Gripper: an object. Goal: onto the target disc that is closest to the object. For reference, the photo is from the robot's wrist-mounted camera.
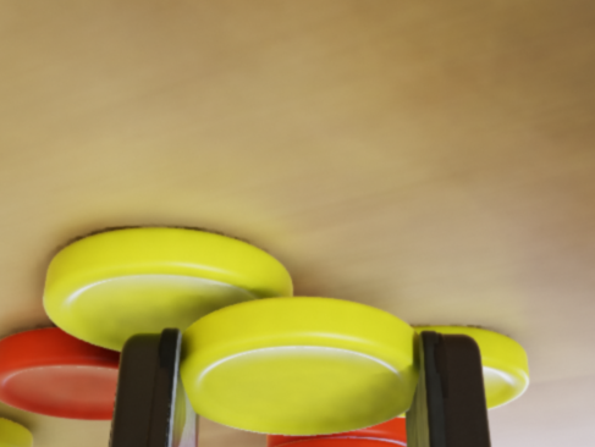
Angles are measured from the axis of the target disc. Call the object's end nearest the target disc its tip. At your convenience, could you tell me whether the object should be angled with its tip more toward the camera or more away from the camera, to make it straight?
Toward

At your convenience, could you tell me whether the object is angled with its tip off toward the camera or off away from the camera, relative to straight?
Away

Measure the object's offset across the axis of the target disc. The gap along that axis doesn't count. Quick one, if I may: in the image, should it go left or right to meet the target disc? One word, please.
left

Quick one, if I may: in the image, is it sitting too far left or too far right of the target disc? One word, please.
right

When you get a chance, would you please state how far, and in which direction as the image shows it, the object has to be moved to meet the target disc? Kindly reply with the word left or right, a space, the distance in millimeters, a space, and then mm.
left 17.1 mm
